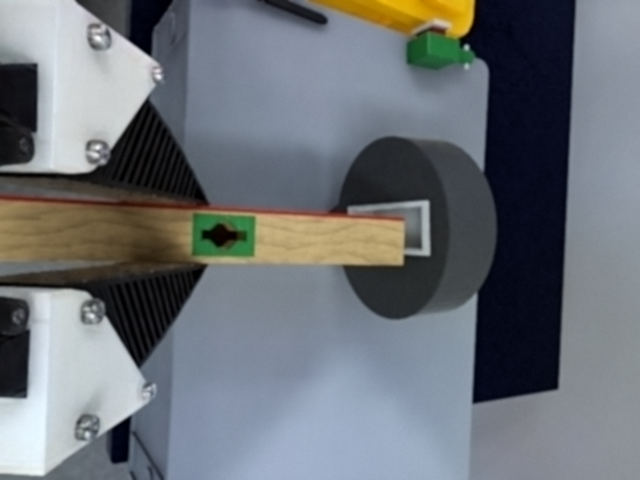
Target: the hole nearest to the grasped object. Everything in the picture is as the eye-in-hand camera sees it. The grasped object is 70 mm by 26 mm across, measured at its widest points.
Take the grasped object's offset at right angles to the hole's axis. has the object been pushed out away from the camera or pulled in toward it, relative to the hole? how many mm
pulled in toward the camera, 7.2 mm

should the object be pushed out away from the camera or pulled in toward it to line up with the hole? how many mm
pushed out away from the camera, 7.2 mm

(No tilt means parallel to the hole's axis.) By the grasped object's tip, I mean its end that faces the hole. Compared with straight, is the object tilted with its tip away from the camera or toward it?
It's tilted with its tip toward the camera.

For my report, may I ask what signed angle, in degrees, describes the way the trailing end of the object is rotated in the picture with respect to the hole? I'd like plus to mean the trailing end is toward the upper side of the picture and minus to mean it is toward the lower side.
+4.0°

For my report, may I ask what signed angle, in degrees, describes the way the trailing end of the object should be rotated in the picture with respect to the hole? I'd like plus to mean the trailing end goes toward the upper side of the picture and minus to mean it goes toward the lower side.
-4.0°

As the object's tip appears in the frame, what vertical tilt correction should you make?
Tip tilted up

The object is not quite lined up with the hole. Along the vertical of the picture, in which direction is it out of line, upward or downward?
Downward

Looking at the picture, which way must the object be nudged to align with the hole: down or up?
Up
